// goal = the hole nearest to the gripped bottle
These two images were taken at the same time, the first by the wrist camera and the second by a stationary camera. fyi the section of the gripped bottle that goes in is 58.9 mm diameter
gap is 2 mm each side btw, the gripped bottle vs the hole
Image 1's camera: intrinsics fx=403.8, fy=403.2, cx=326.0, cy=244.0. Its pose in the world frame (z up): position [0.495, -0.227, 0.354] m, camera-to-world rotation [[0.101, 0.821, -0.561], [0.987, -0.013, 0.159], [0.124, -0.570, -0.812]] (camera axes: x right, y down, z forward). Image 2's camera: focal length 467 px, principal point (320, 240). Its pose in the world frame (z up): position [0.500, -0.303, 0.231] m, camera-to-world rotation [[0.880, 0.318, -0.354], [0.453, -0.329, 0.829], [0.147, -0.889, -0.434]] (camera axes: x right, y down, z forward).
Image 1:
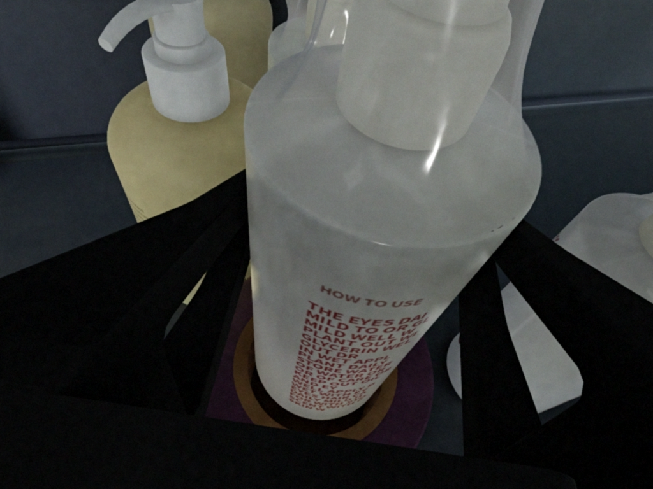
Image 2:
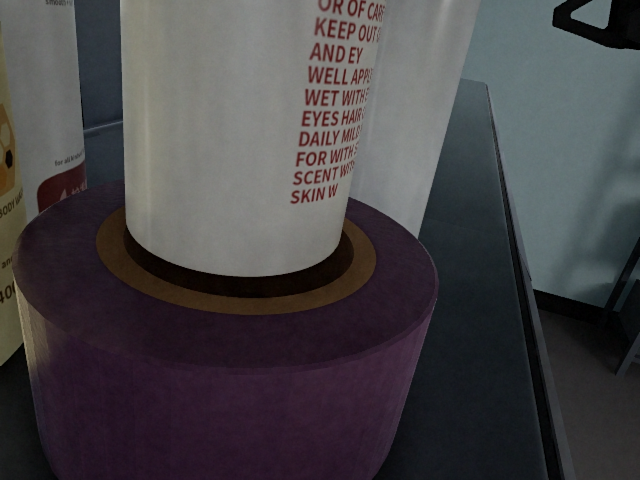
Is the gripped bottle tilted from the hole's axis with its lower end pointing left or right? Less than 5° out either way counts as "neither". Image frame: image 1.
neither

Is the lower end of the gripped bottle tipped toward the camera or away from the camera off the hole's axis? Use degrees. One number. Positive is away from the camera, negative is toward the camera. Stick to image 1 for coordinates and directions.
0

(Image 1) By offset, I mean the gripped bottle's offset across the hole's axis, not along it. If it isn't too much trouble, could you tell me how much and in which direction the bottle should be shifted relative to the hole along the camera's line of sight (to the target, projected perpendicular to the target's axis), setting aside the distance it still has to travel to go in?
3.7 mm toward the camera

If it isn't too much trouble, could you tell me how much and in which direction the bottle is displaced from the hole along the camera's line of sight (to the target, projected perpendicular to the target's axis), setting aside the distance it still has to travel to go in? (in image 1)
3.7 mm away from the camera
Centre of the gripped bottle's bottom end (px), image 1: (319, 352)
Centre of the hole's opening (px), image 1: (317, 361)
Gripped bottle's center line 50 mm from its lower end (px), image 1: (335, 305)
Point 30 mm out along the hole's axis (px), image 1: (325, 336)
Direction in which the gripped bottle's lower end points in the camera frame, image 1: [-0.13, 0.56, 0.82]
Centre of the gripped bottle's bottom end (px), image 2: (237, 225)
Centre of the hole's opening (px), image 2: (244, 235)
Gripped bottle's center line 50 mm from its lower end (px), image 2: (254, 37)
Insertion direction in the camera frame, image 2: [-0.15, 0.89, 0.43]
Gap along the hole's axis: 1.4 mm
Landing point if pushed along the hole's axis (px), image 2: (237, 229)
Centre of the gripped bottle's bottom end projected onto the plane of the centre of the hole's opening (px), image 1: (319, 353)

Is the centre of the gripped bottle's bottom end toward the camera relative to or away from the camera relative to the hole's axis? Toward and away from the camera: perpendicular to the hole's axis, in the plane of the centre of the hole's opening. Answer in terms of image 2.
Away

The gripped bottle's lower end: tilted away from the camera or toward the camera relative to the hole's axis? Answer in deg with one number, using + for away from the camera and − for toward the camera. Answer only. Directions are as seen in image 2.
0
